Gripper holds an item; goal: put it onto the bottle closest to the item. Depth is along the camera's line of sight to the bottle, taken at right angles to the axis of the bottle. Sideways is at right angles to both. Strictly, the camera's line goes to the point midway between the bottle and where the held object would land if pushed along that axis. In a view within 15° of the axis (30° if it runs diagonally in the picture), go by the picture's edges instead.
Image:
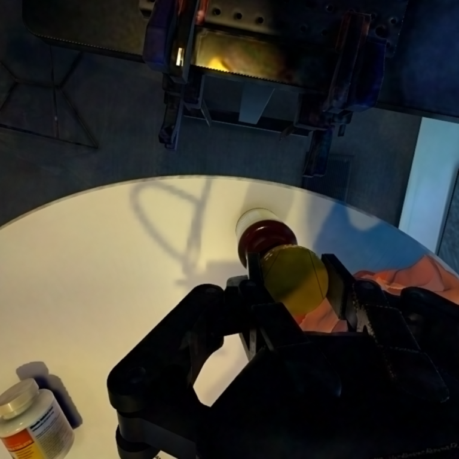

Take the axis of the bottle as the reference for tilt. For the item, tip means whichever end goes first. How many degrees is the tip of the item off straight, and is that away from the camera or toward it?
9°, away from the camera
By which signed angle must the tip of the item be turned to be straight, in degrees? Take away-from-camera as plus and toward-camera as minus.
-9°
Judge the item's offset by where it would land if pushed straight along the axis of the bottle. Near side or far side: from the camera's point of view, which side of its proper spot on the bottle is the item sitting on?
Far side
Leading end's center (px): (288, 276)
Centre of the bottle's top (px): (273, 260)
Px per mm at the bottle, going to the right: 1.4
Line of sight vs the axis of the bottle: 21°
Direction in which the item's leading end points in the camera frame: [0.01, -0.04, 1.00]
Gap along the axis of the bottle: 29.2 mm
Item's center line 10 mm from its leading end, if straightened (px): (291, 282)
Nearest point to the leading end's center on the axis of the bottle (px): (280, 275)
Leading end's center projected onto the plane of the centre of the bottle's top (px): (279, 260)
